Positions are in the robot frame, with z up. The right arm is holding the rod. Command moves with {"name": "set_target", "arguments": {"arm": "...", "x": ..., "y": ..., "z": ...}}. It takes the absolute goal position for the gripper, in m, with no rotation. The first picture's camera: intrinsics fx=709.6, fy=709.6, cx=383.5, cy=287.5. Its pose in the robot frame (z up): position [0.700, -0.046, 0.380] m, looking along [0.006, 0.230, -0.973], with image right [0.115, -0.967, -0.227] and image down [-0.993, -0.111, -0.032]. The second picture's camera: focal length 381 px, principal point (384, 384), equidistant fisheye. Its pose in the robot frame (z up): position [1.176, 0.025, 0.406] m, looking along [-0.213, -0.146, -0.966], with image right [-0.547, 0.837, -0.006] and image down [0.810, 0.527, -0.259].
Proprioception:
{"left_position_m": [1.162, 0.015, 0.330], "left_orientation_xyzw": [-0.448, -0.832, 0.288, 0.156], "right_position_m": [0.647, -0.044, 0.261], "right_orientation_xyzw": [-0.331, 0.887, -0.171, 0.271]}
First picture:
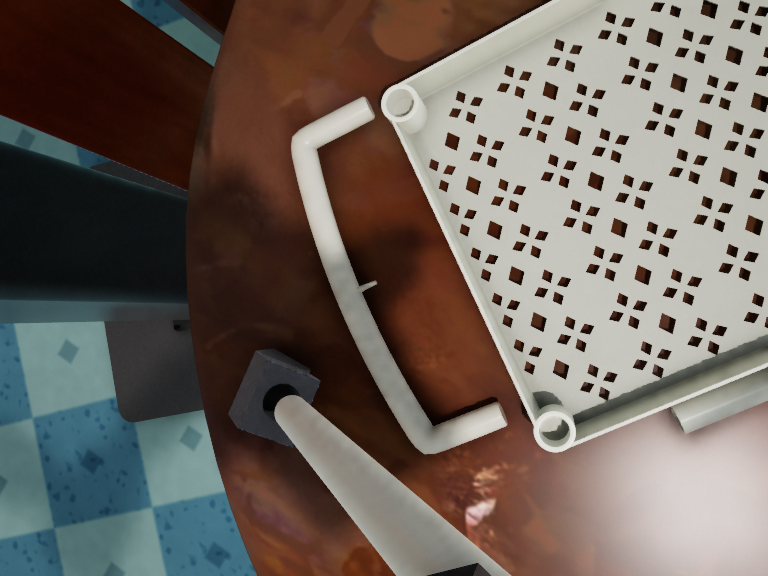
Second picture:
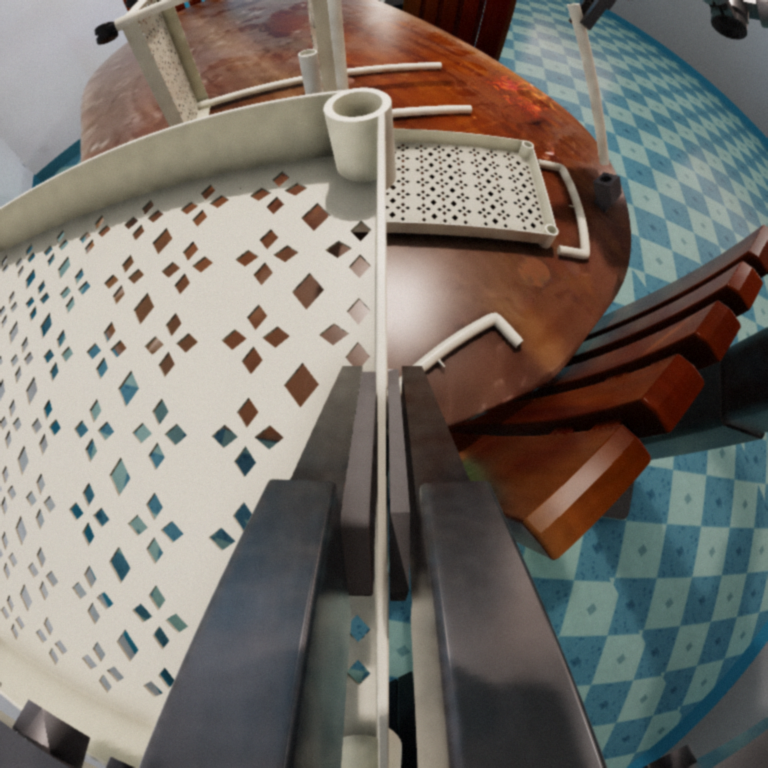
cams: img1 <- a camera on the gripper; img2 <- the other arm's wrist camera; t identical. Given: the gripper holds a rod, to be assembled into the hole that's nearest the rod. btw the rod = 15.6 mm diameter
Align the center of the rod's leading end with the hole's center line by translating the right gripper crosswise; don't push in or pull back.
{"name": "set_target", "arguments": {"arm": "right", "x": 0.645, "y": -0.046, "z": 0.260}}
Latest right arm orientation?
[-0.331, 0.887, -0.171, 0.271]
